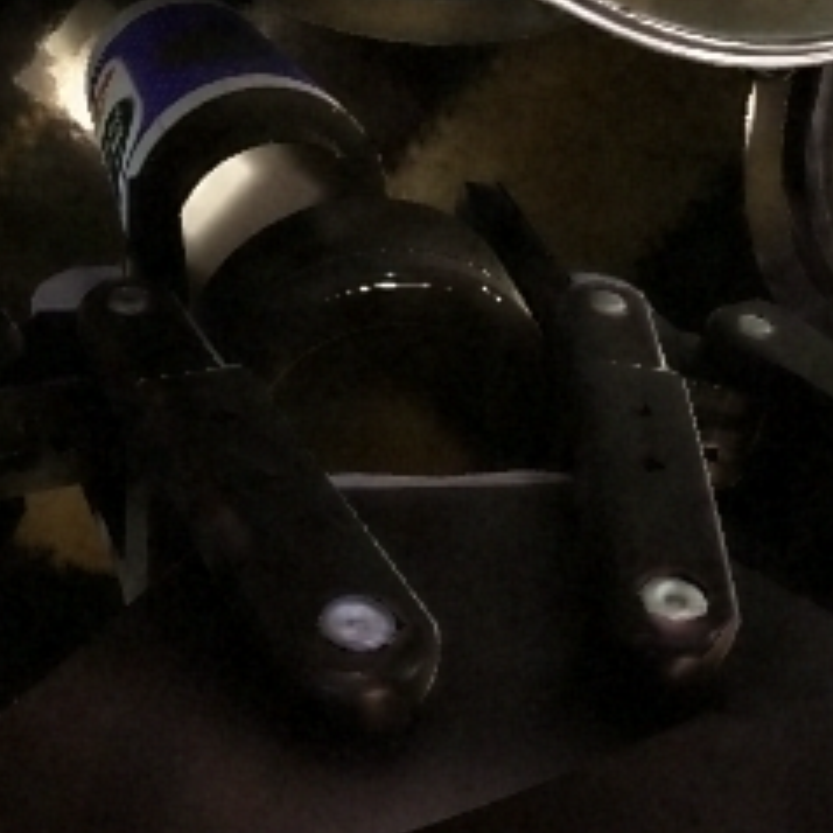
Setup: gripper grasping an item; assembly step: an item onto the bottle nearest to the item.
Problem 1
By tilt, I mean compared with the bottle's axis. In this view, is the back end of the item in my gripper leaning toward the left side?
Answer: Yes

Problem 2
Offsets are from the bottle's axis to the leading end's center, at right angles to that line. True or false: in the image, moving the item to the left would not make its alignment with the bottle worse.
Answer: True

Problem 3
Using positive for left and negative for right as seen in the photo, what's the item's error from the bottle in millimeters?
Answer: -1.6 mm

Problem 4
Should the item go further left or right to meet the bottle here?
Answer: left

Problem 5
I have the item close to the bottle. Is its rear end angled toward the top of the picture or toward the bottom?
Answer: Bottom
